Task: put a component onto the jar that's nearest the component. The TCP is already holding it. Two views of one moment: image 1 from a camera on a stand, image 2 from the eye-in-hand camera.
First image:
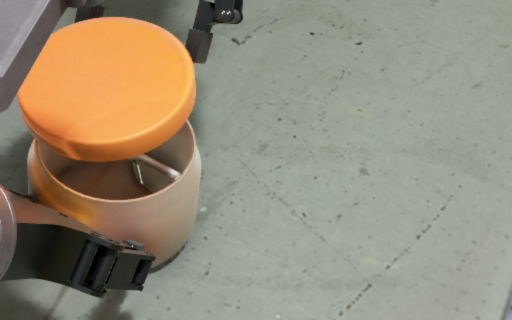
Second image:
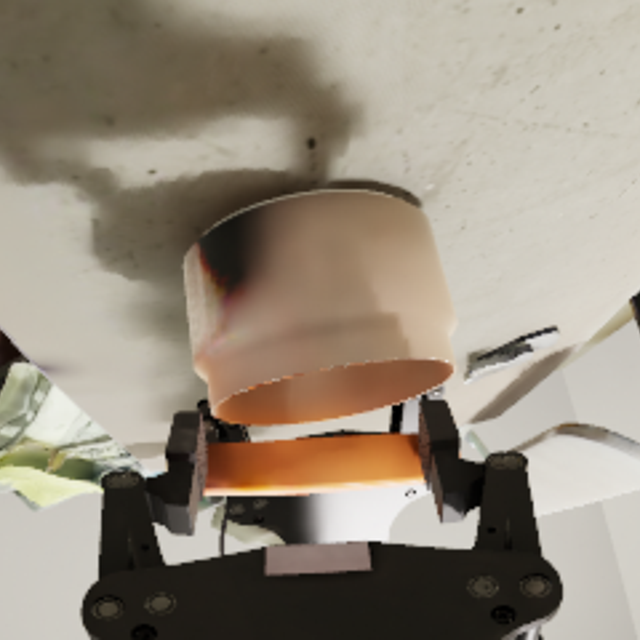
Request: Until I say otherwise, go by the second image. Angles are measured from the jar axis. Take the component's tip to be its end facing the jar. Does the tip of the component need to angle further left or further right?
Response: Further left
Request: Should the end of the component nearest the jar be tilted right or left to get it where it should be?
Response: left
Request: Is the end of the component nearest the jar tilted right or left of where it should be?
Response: right
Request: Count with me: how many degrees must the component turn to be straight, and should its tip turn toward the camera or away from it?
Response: 5 degrees, away from the camera.
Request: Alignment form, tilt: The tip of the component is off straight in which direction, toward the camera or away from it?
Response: The tip is off straight by 5° toward the camera.
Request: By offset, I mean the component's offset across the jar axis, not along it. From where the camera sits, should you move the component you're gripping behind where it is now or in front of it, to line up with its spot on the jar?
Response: Behind
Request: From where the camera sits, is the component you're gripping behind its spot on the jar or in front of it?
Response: In front
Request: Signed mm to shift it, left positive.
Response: -10.3 mm
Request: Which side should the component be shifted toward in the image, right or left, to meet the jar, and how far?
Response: Right, 10.3 mm
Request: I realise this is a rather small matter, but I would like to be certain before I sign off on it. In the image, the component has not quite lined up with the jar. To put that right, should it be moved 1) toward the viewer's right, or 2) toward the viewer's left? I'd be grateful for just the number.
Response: 1
